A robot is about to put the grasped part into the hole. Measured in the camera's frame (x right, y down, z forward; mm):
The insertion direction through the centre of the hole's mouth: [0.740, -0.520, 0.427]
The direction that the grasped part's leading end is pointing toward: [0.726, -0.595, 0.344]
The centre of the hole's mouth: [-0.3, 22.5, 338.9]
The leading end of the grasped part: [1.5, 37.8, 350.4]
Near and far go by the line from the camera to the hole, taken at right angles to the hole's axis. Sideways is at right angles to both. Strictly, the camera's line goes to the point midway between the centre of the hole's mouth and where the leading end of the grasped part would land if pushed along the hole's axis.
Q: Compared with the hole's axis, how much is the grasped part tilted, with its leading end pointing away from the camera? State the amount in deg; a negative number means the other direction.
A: -5
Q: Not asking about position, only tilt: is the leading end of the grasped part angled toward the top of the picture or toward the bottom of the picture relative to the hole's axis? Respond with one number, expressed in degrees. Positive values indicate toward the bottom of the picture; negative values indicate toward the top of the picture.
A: -4
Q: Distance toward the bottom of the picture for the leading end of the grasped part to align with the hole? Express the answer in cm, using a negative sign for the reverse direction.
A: -1.25
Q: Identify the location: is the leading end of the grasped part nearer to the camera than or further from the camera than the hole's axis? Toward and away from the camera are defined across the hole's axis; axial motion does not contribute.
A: Further
